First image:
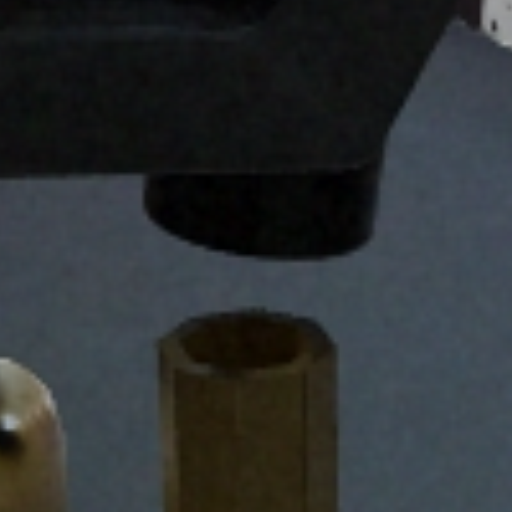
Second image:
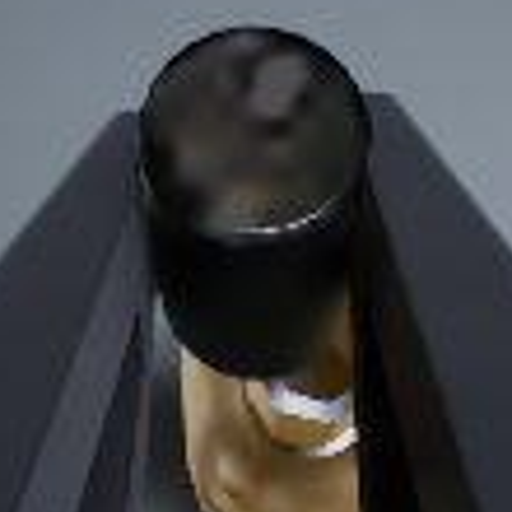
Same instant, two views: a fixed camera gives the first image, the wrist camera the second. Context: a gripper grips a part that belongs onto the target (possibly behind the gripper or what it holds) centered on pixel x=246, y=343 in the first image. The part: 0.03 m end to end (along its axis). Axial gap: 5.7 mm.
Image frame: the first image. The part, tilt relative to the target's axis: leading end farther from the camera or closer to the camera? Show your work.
Leading end at [258, 227]
10 mm back along its center line: [275, 85]
If it were straight, that would be at [254, 87]
The difference has a component of 4.1 px farther from the camera
At about 5.16 px/mm, that's 4.1 / 5.16 = 0.8 mm
Its tail end leans asin(0.8 / 10) = 5° that way, so its leading end points closer to the camera
Answer: Closer
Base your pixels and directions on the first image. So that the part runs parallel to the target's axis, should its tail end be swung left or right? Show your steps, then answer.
Leading end at [258, 227]
10 mm back along its center line: [275, 85]
If it were straight, that would be at [254, 87]
The difference has a component of 21.1 px right
At about 15.1 px/mm, that's 21.1 / 15.1 = 1.4 mm
Its tail end leans asin(1.4 / 10) = 8° that way, so its leading end points left
Answer: Left
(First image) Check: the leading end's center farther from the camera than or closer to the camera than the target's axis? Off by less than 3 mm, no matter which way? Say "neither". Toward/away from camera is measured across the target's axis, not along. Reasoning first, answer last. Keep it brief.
Leading end at [258, 227], target at [246, 343]
Gap along the axis ≈ 5.7 mm
Pushed straight on, it lands at [260, 305]
Its miss has a component of 38.3 px farther from the camera
Scale that way ≈ 5.95 px/mm
Offset = 38.3 / 5.95 = 6.4 mm
Answer: Farther
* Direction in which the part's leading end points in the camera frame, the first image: [-0.15, 0.93, 0.35]
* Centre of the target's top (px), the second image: [318, 345]
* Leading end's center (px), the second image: [255, 282]
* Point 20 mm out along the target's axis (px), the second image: [329, 304]
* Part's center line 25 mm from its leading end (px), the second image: [254, 155]
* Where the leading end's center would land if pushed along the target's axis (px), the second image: [255, 294]
